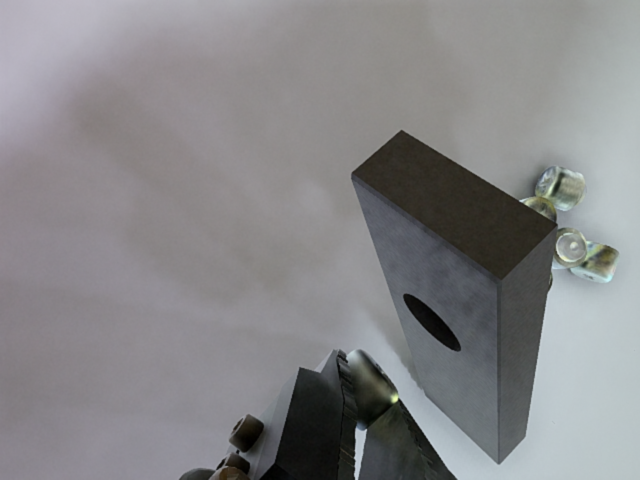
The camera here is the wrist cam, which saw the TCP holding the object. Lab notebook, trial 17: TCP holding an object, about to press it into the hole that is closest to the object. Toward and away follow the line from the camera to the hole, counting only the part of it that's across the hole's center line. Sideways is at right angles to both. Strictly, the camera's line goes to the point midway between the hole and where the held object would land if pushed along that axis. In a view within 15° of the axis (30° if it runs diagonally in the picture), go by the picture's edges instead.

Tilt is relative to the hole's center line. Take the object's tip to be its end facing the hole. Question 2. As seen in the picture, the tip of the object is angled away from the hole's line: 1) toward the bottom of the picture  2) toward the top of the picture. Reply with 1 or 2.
1
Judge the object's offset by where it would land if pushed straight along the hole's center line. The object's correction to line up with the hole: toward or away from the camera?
Toward
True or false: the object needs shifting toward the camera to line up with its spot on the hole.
True
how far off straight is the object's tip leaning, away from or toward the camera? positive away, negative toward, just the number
-11°
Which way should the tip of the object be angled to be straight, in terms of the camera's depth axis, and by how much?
Away from the camera, 11°
